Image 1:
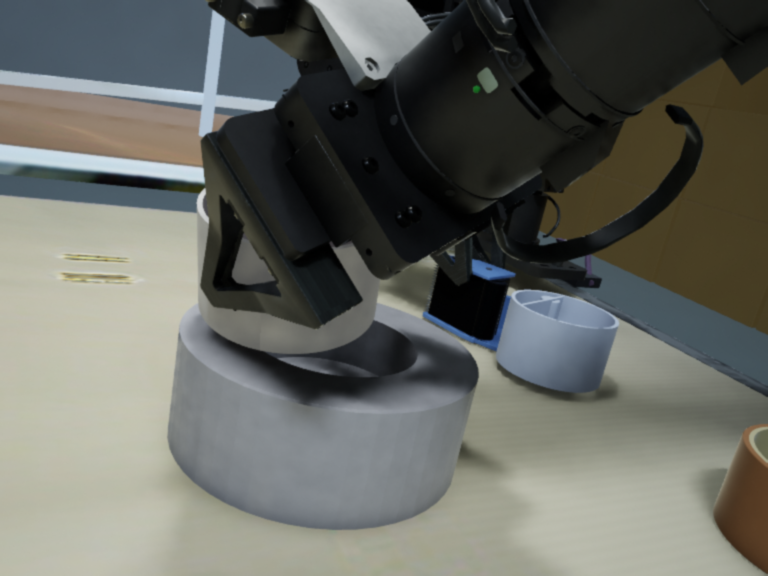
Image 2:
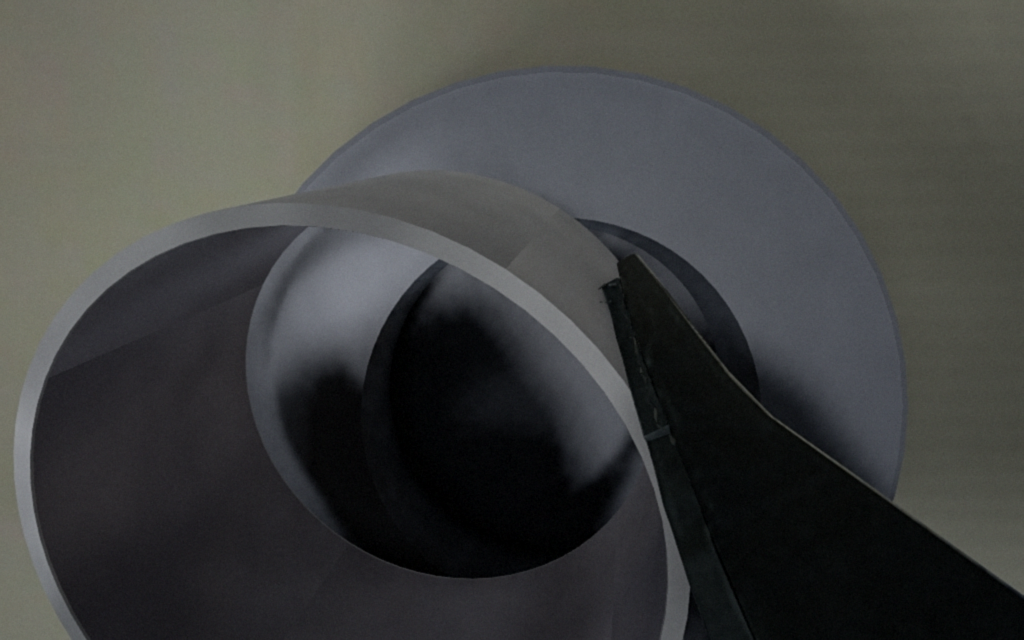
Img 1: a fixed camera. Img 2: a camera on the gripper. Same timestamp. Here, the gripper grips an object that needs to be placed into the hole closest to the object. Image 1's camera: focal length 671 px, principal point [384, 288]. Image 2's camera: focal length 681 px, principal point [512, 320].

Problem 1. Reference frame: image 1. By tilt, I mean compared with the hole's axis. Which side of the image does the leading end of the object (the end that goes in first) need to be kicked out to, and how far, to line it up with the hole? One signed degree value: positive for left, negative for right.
4°

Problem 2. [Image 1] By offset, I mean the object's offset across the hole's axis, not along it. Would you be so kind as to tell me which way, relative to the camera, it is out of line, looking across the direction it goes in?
Toward the camera

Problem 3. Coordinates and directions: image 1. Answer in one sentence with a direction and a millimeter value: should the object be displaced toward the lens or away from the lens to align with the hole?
It should be displaced 1 mm away from the lens.

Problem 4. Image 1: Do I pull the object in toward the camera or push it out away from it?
Push it out away from the camera, 1 mm.

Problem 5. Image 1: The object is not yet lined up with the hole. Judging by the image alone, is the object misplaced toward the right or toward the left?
Toward the left

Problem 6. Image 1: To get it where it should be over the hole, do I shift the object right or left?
right

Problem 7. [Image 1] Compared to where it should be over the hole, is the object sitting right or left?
left

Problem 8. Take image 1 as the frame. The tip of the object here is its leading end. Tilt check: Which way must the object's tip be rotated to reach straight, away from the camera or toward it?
The tip must be rotated 14° toward the camera.

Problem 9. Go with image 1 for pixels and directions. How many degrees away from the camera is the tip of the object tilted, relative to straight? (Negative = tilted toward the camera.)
14°
